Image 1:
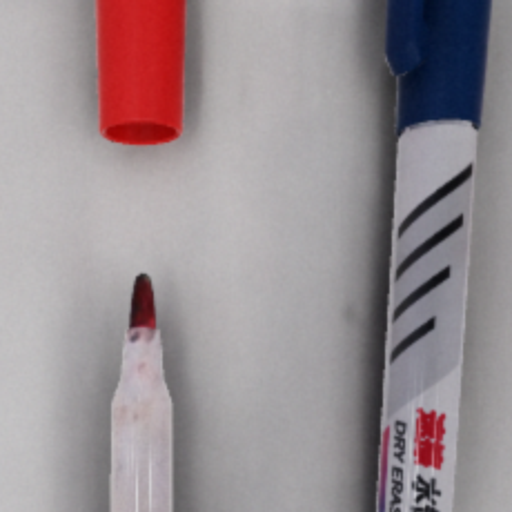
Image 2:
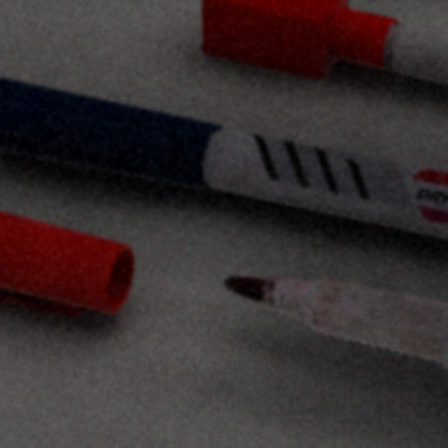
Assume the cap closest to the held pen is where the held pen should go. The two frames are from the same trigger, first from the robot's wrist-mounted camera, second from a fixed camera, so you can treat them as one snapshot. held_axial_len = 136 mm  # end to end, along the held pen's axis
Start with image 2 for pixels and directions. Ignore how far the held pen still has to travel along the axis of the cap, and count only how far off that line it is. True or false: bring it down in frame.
True
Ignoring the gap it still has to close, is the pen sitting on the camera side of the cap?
Yes
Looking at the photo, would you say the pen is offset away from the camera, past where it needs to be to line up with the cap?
No
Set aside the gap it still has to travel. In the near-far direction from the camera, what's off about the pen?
It's too near the camera.
